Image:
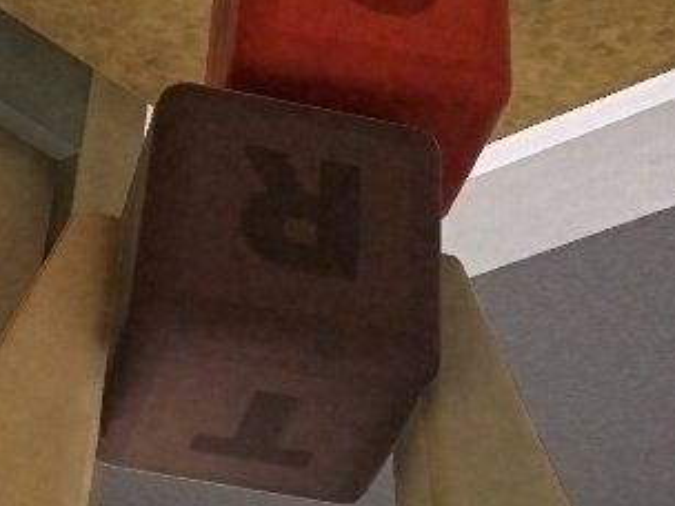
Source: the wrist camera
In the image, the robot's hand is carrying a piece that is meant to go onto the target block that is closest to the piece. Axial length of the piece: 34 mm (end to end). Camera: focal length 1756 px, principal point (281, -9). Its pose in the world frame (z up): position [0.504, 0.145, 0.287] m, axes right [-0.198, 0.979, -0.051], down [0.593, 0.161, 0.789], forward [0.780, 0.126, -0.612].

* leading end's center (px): (273, 177)
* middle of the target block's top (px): (347, 154)
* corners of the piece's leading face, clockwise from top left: (168, 68), (441, 123), (365, 272), (120, 226)
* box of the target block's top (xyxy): [199, 62, 509, 235]
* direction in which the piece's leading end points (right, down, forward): [0.06, -0.73, 0.68]
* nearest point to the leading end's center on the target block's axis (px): (346, 182)
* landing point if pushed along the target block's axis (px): (275, 149)
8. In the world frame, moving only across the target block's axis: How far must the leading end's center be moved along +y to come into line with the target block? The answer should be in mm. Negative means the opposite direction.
8.9
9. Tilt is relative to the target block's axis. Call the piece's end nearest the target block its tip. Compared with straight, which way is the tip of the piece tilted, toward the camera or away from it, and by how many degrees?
Away from the camera, 5°
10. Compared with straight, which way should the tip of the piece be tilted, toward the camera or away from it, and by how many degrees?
Toward the camera, 5°
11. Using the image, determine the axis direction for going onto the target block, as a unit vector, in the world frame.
[0.00, 0.00, -1.00]
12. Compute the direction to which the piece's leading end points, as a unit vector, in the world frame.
[0.08, 0.02, -1.00]
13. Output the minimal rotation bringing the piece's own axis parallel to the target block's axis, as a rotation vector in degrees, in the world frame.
[-1, 5, 0]
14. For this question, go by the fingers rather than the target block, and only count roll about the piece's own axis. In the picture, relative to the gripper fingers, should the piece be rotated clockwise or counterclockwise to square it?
It should be rotated counterclockwise.
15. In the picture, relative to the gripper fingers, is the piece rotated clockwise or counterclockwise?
It's rotated clockwise.
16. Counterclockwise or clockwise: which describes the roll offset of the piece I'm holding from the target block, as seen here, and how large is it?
Clockwise, 2°.
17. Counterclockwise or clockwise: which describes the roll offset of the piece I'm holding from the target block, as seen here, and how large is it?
Clockwise, 2°.
